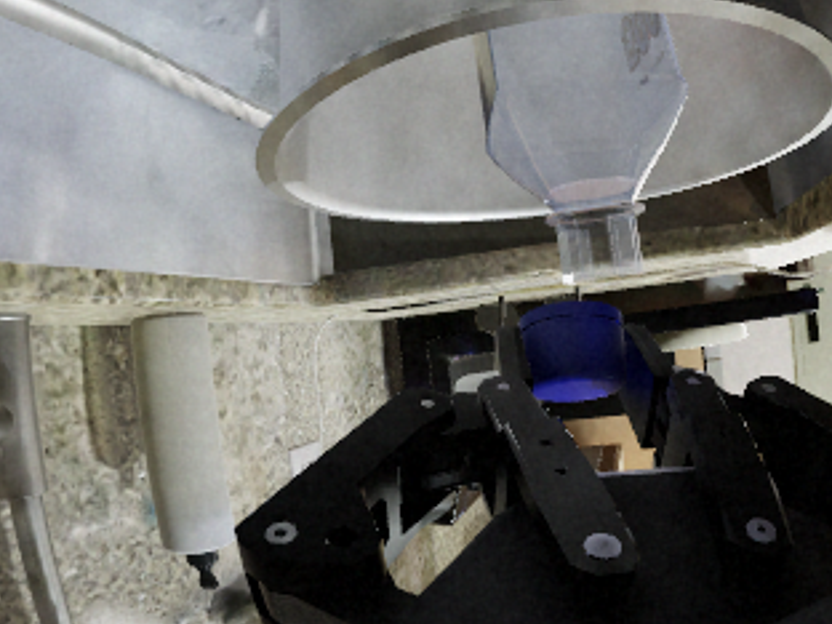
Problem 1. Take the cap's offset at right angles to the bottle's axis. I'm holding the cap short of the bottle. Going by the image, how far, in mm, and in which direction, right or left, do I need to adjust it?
12.1 mm, right
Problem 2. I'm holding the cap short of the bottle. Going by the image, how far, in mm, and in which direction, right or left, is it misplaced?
12.1 mm, left
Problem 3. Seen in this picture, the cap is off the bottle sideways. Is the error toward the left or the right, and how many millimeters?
Toward the left, 12.1 mm
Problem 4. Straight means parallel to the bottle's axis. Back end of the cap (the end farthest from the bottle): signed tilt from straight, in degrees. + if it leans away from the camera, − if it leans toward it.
-21°
